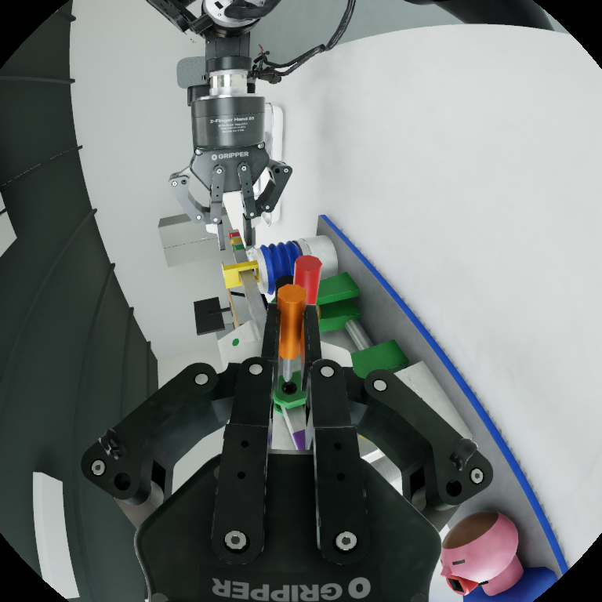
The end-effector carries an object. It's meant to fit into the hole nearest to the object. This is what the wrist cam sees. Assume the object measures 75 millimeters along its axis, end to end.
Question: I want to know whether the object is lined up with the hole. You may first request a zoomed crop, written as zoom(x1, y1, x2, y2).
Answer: zoom(210, 320, 310, 420)
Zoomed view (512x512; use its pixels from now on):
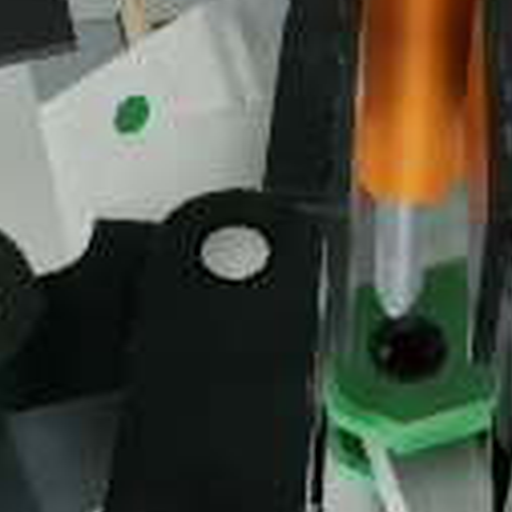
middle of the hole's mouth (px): [407, 348]
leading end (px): [396, 307]
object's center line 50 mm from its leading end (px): [411, 52]
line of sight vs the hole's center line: 26.1°
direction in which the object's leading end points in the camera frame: [-0.07, 0.75, 0.66]
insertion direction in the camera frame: [-0.08, 0.71, 0.70]
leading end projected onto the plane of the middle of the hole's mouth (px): [395, 333]
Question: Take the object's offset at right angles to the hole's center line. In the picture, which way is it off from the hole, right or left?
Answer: left
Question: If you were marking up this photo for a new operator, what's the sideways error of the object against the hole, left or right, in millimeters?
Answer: Left, 1.8 mm
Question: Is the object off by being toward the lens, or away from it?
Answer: Away from the lens, 2.2 mm.
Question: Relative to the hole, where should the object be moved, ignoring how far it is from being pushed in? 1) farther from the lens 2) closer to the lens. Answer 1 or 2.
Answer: 2
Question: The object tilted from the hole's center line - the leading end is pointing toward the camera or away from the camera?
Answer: toward
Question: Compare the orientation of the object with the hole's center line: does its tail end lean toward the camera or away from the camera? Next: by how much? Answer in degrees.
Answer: away, 3.2°
